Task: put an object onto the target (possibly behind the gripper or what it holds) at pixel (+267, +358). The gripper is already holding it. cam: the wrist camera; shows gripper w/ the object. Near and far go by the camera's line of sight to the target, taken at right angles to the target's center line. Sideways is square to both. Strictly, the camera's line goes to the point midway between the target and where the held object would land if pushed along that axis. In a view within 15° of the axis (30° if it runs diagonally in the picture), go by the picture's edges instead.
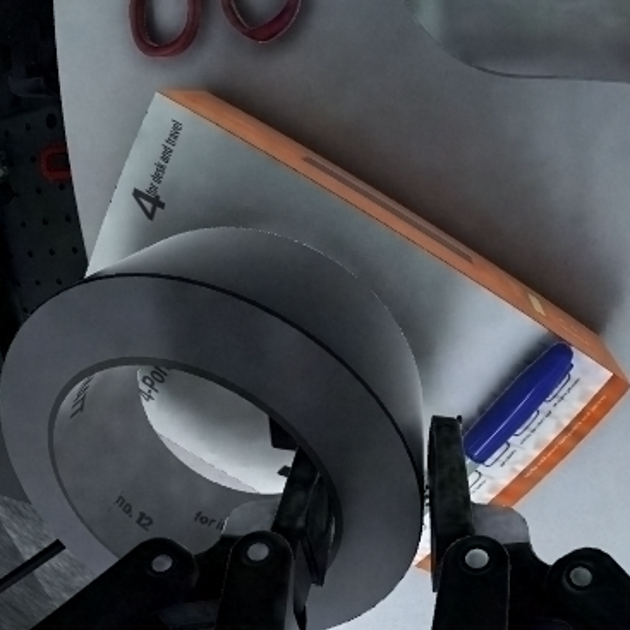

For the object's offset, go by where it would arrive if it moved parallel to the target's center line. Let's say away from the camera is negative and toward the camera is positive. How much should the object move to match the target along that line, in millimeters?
+8.0 mm
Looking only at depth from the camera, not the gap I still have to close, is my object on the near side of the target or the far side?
It's on the far side.
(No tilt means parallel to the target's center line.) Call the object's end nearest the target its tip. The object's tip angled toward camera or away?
away
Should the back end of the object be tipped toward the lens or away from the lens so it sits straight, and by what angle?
Away from the lens, 3°
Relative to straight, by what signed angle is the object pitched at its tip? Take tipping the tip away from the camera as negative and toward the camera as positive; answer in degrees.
-3°
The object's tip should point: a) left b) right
a
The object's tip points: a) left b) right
b
